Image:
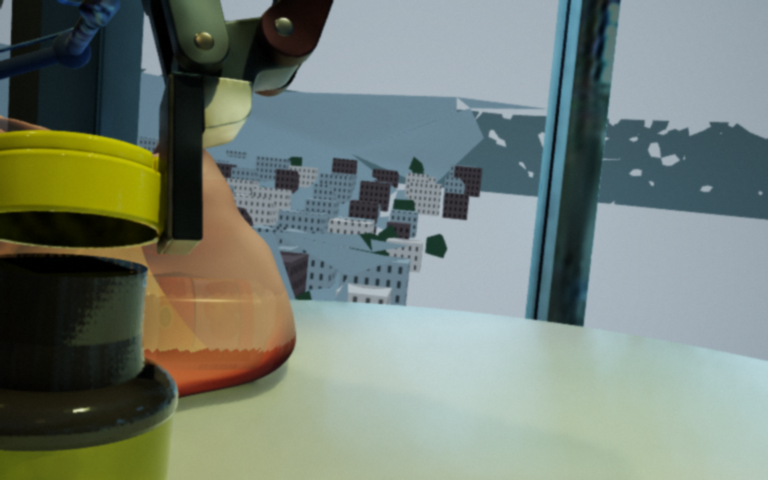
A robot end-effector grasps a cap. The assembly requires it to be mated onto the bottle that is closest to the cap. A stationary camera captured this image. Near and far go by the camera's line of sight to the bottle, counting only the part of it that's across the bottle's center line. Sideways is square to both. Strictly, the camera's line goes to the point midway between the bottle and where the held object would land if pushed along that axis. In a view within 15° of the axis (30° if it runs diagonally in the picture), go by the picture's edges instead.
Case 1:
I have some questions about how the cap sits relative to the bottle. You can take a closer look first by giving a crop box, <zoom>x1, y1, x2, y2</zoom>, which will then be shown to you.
<zoom>0, 70, 280, 350</zoom>
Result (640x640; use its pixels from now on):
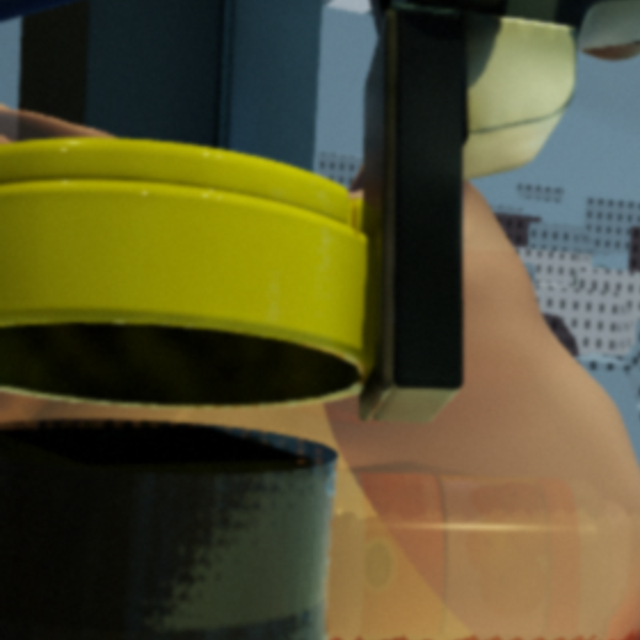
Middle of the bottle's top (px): (153, 442)
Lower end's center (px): (157, 369)
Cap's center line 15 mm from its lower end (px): (167, 215)
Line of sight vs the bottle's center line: 81 degrees
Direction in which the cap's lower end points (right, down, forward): [0.03, 0.98, -0.20]
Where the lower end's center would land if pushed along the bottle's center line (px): (153, 441)
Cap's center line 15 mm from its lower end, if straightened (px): (166, 209)
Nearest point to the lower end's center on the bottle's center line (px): (157, 370)

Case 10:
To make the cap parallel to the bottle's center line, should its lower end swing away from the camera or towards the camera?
Away

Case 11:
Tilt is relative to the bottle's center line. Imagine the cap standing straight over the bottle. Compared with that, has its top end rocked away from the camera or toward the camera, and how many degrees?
Away from the camera, 18 degrees.
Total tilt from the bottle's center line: 18 degrees
